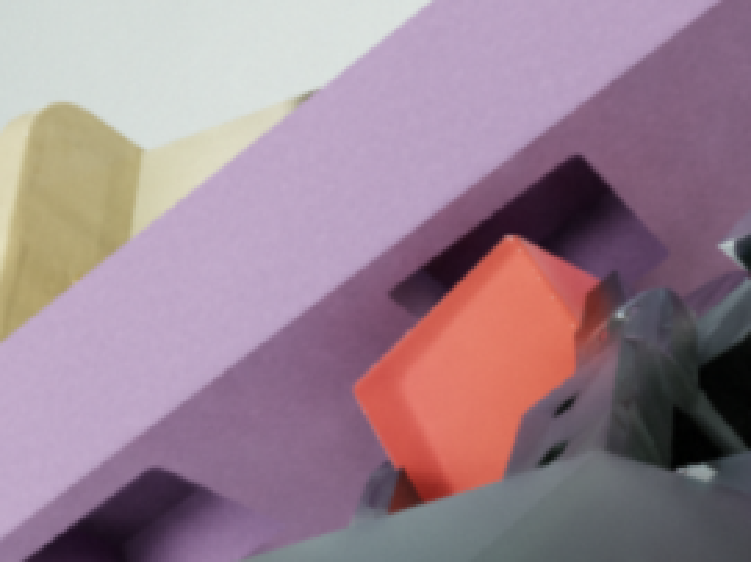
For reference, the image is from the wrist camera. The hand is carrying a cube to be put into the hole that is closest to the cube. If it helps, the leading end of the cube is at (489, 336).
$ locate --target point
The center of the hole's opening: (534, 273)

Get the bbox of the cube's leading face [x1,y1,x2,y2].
[346, 228, 622, 426]

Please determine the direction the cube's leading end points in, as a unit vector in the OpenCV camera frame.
[-0.45, -0.70, 0.55]

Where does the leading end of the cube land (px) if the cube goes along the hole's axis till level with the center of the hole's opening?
(466, 288)

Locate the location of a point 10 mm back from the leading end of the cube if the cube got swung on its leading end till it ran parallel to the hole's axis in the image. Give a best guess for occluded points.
(517, 392)

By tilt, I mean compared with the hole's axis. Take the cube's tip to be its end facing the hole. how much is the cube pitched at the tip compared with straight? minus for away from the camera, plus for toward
+4°

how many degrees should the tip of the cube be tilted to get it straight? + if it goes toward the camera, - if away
-4°

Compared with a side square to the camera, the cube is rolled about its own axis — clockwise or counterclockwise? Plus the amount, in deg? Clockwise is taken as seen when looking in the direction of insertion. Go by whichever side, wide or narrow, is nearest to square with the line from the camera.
20 degrees counterclockwise

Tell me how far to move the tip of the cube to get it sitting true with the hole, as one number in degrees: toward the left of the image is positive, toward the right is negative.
-6°

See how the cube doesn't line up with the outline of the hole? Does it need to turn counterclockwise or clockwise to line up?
clockwise

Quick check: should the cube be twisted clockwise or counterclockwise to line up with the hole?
clockwise

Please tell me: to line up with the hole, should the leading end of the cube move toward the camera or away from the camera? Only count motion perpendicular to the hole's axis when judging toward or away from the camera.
away

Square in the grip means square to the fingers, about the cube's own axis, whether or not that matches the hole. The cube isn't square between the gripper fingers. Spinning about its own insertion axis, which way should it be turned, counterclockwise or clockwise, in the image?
clockwise
